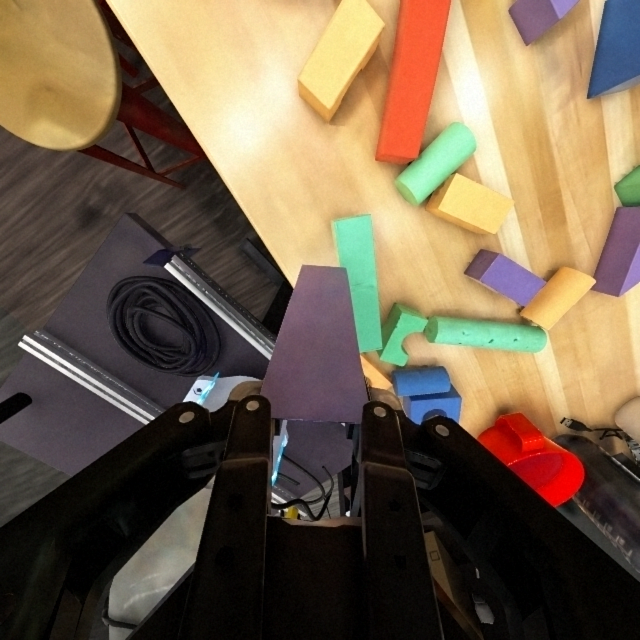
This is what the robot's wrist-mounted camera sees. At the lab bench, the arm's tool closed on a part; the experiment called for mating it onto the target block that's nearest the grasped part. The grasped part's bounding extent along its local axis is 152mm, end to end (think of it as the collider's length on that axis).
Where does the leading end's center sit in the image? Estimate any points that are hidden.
[320, 305]
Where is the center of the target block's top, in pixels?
[360, 292]
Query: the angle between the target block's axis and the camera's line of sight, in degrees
19
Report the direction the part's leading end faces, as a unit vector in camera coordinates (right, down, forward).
[0.00, -0.51, 0.86]
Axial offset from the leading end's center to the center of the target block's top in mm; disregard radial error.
Hard to tell at this size: probably 22 to 51 mm. A closer look would help.
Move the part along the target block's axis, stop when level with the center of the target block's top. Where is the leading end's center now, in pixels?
[320, 291]
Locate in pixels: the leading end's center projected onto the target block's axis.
[368, 305]
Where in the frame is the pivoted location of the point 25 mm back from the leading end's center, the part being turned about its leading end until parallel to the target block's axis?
[320, 315]
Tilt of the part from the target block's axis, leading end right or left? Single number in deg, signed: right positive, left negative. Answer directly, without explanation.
+3
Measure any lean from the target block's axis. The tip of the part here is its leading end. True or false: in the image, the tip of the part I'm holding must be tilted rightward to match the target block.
False
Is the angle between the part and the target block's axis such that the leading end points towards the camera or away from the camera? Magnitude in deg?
8 degrees towards
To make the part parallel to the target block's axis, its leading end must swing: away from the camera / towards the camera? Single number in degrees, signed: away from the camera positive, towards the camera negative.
+8
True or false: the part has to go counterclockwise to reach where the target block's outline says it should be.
True.
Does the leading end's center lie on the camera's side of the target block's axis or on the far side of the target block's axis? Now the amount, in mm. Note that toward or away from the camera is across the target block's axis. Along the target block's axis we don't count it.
13.4 mm to the camera's side
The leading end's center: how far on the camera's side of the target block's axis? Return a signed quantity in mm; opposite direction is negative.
+13.4
